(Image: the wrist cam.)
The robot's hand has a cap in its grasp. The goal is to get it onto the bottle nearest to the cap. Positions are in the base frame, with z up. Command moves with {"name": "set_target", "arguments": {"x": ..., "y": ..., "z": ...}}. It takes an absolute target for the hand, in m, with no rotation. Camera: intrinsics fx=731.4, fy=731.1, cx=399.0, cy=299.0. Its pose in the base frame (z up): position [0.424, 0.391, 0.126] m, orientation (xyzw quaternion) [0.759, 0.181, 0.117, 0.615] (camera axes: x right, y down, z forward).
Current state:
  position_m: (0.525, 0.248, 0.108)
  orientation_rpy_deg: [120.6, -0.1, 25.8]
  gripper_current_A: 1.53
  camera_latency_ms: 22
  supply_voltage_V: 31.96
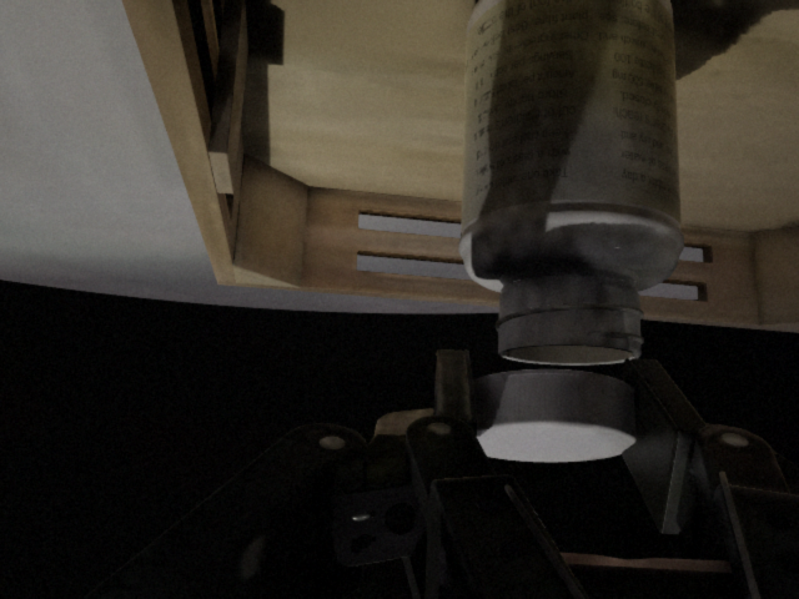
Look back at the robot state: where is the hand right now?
(0.525, 0.248, 0.108)
